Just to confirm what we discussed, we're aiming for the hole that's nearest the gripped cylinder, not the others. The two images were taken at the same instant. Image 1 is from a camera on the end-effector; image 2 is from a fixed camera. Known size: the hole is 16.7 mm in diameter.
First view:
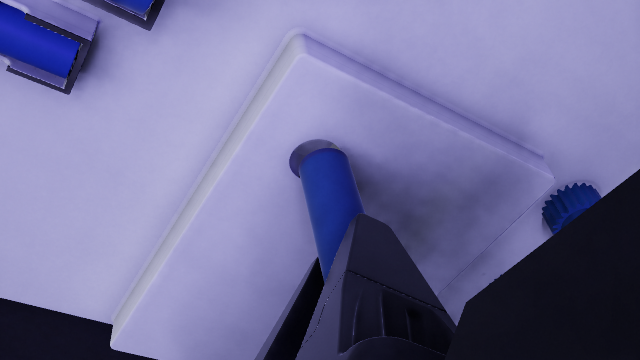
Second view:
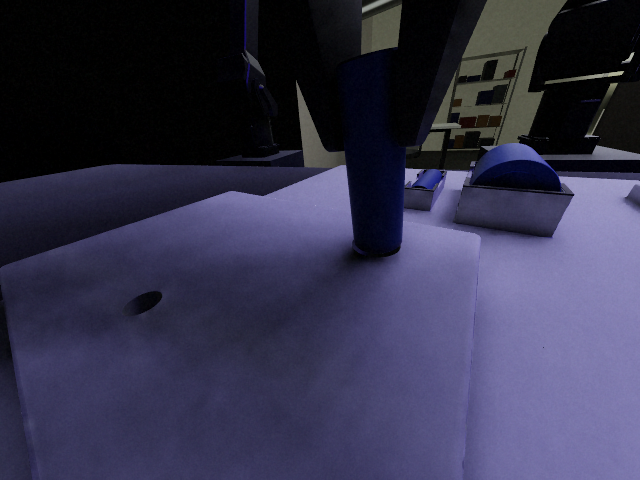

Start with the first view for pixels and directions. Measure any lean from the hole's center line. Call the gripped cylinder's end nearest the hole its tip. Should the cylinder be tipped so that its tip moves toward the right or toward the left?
Its tip should move toward the right.

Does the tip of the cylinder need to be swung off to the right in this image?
Yes.

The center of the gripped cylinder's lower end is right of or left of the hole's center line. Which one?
Right

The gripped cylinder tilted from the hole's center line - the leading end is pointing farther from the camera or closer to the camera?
Closer

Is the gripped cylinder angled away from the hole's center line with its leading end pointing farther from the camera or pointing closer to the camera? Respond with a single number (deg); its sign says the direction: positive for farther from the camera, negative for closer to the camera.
-6
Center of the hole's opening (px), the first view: [315, 161]
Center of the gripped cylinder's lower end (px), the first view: [323, 165]
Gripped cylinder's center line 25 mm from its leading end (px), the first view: [340, 226]
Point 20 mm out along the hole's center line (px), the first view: [323, 203]
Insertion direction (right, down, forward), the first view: [-0.12, -0.65, 0.75]
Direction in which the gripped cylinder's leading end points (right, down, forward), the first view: [-0.18, -0.71, 0.68]
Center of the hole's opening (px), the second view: [375, 243]
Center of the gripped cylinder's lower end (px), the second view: [377, 240]
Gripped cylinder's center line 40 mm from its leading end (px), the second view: [372, 106]
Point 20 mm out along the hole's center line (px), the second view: [379, 189]
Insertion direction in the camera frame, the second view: [0.07, 0.87, 0.49]
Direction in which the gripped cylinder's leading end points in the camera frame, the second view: [0.17, 0.83, 0.53]
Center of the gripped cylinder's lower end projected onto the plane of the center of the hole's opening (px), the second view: [377, 246]
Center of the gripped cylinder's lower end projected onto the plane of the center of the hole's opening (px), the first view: [322, 160]

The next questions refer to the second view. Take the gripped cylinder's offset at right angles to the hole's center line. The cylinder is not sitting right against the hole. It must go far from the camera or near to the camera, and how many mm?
Far from the camera, by 2.0 mm.
